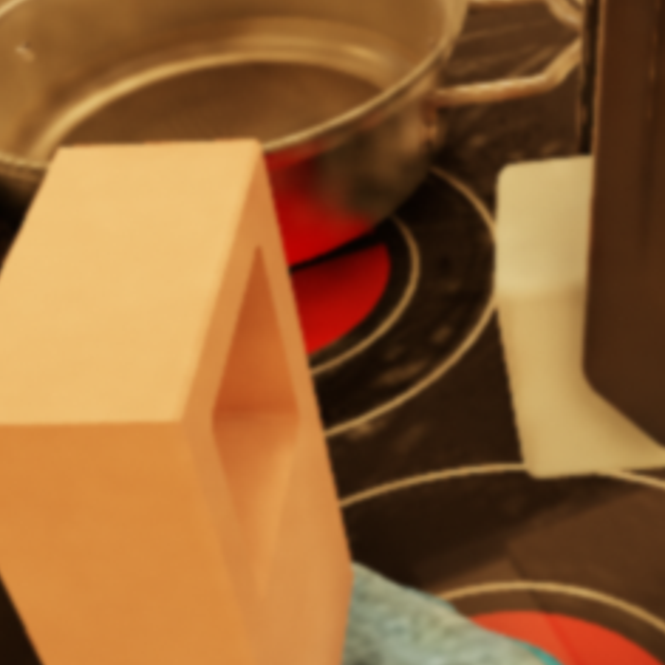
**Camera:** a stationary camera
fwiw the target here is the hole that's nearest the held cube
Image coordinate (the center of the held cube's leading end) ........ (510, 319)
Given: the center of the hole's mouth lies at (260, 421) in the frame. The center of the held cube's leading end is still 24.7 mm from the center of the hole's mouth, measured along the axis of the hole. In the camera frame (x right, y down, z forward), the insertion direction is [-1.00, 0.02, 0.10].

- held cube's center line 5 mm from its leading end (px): (560, 314)
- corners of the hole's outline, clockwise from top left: (259, 237), (300, 419), (262, 606), (209, 423)
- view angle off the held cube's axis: 85 deg
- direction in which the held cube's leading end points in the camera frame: [-0.99, 0.10, 0.12]
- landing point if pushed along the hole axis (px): (268, 326)
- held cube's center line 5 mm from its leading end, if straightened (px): (560, 318)
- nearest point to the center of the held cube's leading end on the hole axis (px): (509, 416)
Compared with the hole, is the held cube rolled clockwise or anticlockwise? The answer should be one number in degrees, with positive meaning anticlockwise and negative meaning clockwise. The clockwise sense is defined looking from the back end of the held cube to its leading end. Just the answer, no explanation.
-6
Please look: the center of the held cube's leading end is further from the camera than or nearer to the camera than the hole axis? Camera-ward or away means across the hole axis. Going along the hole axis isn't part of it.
further
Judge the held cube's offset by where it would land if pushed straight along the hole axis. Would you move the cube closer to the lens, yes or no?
Yes
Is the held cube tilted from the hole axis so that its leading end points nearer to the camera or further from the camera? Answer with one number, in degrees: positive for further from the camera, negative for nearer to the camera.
+1
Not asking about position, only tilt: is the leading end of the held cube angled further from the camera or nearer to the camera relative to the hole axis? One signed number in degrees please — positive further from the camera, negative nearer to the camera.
+1
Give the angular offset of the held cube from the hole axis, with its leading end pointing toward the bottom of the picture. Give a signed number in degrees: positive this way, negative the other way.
+5
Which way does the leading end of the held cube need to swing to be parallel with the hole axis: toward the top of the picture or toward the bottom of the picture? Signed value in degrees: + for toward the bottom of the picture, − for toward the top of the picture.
-5
